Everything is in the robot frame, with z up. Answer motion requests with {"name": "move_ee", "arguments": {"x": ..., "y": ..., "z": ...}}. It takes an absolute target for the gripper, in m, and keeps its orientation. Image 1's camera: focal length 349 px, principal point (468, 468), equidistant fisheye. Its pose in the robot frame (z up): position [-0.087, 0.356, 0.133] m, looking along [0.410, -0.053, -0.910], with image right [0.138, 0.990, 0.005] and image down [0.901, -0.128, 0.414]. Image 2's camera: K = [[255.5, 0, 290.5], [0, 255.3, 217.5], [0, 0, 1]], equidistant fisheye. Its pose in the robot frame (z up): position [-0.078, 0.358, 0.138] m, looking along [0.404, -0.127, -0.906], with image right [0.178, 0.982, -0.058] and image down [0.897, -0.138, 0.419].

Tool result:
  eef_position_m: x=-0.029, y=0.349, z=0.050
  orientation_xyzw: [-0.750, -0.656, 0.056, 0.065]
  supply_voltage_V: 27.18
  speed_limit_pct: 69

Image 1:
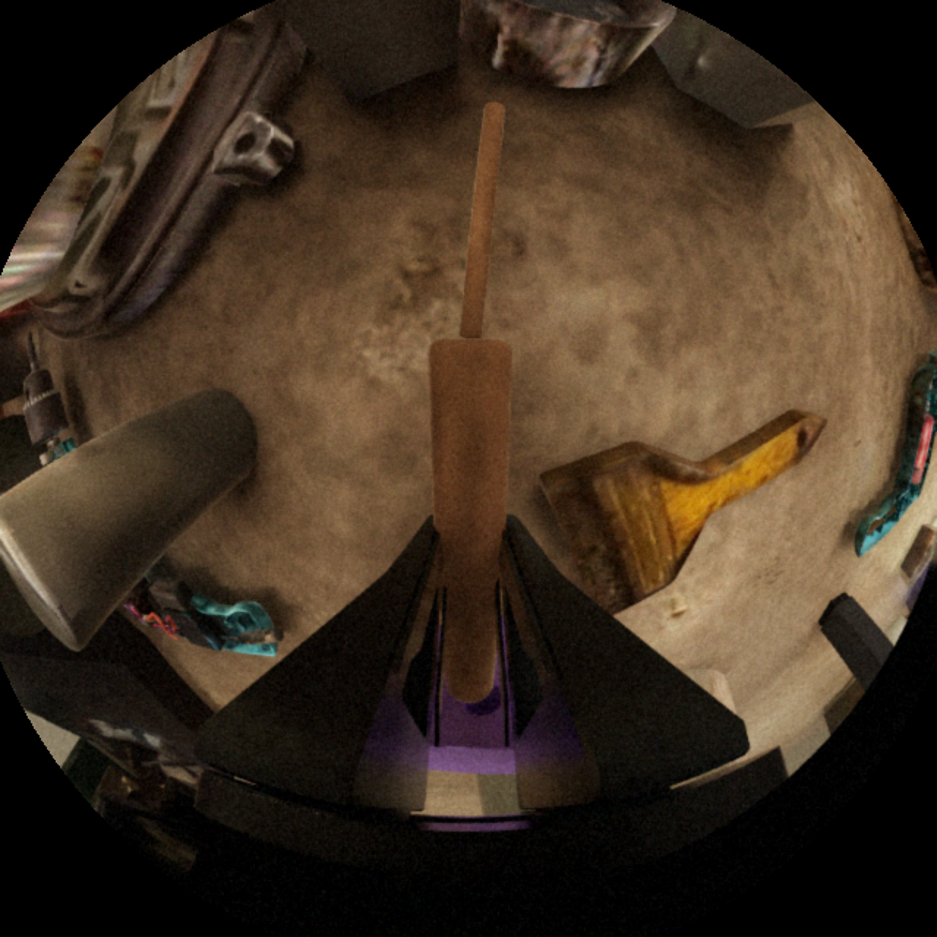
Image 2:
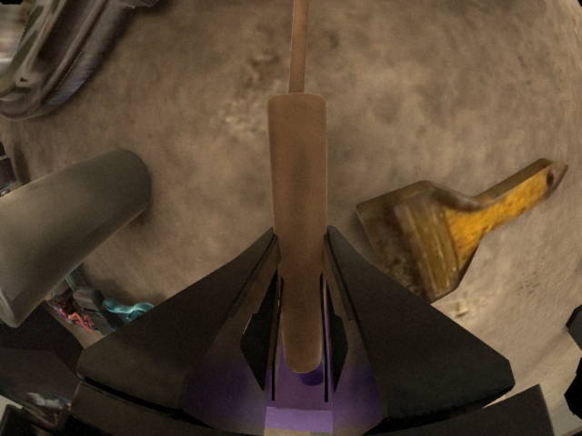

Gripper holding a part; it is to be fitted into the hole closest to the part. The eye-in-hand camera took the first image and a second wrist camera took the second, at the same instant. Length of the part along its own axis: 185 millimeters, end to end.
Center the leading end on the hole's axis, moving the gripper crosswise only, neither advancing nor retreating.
{"name": "move_ee", "arguments": {"x": -0.029, "y": 0.351, "z": 0.040}}
